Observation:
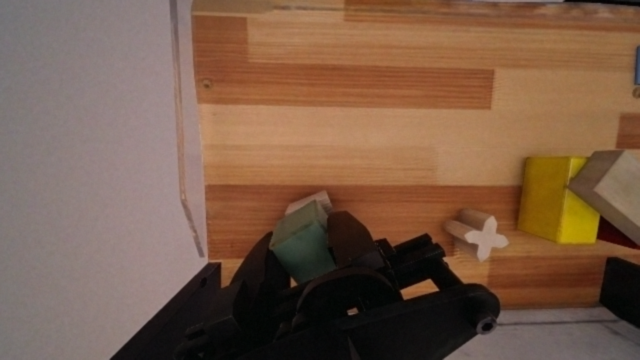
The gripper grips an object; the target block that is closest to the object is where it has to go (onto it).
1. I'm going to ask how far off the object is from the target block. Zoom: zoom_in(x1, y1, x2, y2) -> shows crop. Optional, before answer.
zoom_in(240, 150, 370, 280)
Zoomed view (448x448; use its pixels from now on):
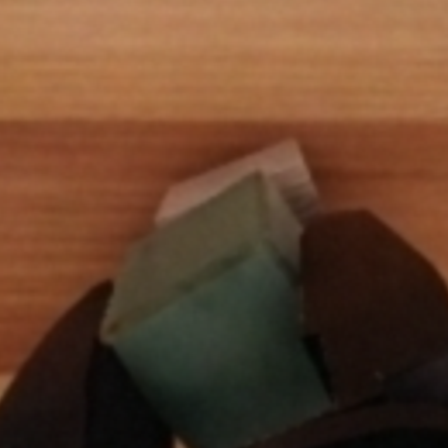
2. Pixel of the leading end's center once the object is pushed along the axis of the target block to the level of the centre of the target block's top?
[238, 264]
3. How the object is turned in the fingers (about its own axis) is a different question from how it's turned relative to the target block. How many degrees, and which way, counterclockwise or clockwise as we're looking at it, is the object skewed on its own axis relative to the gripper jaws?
8 degrees counterclockwise
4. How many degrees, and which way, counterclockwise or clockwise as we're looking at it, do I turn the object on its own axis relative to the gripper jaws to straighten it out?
8 degrees clockwise
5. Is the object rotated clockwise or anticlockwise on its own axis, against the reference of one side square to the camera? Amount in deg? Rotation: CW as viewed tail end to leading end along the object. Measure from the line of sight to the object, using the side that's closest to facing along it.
33 degrees anticlockwise
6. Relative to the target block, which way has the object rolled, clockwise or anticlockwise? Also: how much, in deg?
11 degrees anticlockwise
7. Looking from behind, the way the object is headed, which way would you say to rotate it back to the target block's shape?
Clockwise.
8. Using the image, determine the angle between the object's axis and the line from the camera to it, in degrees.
28
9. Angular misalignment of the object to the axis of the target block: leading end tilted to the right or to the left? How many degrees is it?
0 degrees
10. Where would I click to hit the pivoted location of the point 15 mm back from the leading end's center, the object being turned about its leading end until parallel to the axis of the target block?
[236, 300]
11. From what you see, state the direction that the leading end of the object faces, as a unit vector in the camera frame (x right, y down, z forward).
[-0.05, -0.24, 0.97]
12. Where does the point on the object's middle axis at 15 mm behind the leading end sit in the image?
[237, 313]
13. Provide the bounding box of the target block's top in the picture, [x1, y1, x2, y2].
[151, 158, 360, 360]
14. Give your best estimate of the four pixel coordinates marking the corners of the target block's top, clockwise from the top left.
[151, 219], [303, 158], [360, 301], [211, 360]
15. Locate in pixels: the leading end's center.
[237, 269]
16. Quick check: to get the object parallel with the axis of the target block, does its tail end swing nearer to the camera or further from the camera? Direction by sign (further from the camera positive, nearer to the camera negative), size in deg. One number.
-9
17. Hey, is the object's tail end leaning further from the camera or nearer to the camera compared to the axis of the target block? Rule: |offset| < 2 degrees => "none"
further
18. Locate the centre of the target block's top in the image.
[256, 260]
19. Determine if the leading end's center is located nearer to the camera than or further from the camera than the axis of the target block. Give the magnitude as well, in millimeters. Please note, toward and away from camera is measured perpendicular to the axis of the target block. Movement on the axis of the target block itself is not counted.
0.7 mm further
